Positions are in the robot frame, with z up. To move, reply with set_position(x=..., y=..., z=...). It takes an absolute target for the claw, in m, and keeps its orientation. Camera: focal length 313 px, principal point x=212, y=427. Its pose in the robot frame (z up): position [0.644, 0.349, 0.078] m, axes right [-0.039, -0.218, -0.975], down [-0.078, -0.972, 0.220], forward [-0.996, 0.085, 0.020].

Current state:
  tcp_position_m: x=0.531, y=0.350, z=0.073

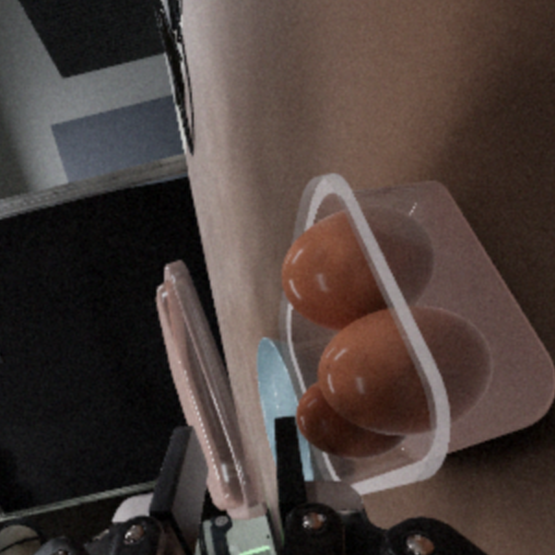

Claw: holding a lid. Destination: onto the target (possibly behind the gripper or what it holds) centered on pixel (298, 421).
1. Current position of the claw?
x=0.531, y=0.350, z=0.073
